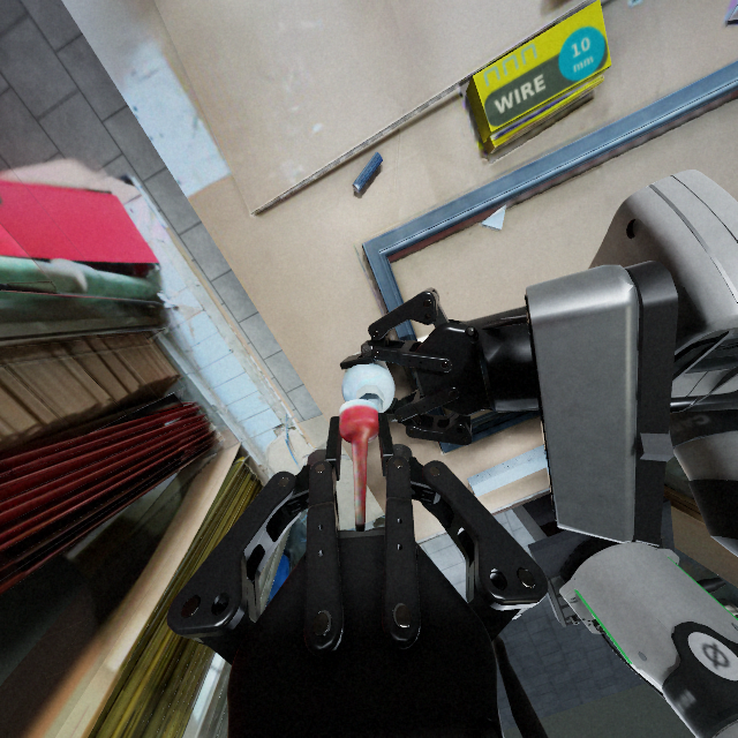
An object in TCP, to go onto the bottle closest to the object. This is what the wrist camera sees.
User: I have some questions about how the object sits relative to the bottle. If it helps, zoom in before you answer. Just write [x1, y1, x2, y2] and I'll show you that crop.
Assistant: [240, 370, 430, 560]
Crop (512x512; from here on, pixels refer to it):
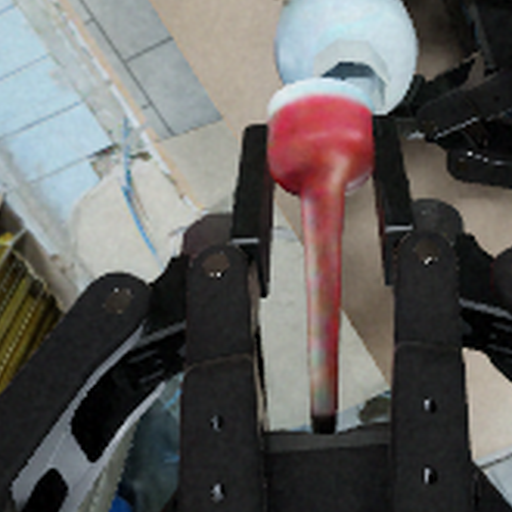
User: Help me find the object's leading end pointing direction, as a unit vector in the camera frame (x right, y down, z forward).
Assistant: [-0.05, -0.64, 0.77]
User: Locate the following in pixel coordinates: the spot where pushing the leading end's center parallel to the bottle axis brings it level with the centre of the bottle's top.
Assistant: [320, 96]
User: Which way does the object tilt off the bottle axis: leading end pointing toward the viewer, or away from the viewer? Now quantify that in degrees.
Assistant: 22.5° toward
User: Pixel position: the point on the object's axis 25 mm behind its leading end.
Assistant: [322, 191]
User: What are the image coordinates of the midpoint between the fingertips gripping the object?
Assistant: [321, 143]
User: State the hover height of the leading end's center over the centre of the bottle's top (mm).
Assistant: 11
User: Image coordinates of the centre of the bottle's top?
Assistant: [350, 94]
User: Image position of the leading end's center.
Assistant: [320, 113]
